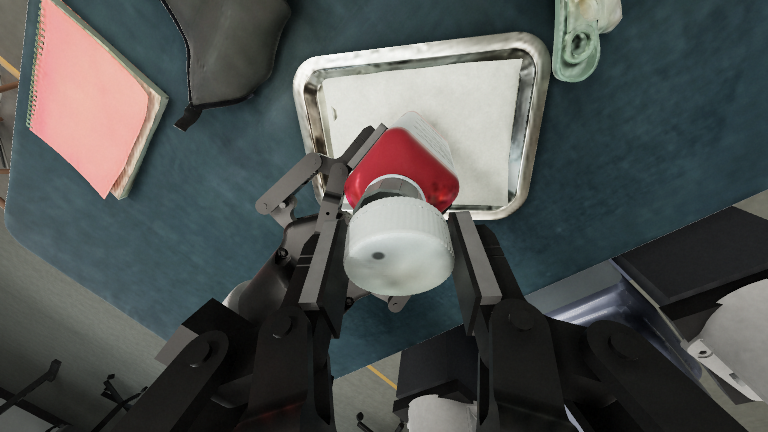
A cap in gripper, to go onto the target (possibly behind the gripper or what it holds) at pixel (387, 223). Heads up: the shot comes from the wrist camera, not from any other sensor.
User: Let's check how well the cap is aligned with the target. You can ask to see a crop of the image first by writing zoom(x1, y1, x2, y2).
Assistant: zoom(310, 150, 480, 320)
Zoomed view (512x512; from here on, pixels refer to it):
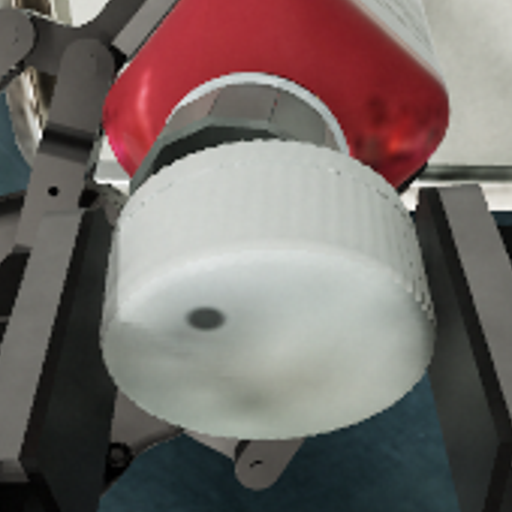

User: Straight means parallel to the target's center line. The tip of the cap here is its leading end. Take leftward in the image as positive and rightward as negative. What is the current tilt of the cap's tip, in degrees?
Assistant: 13°

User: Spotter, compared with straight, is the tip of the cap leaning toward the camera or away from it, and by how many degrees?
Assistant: Toward the camera, 15°

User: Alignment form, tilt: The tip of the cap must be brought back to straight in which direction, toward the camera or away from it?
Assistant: The tip must be brought back 15° away from the camera.

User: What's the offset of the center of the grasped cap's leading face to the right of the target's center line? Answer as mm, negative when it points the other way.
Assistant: 5

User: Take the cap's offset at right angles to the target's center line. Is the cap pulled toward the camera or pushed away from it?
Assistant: pulled

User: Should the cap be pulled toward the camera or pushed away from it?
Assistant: pushed

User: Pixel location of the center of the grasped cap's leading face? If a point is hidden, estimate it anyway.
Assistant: [262, 252]

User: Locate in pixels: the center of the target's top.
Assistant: [234, 220]

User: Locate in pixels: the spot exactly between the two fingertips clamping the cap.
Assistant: [263, 275]

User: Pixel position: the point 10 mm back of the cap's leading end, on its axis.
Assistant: [265, 310]

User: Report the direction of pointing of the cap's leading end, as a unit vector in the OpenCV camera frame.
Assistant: [0.00, -0.70, 0.72]

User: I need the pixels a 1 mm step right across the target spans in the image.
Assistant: 6.4

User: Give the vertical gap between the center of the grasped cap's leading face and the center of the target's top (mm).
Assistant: 14

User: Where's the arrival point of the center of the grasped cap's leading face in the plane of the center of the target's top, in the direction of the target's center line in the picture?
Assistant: [274, 205]

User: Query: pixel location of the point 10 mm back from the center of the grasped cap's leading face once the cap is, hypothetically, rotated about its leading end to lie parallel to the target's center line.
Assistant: [252, 292]
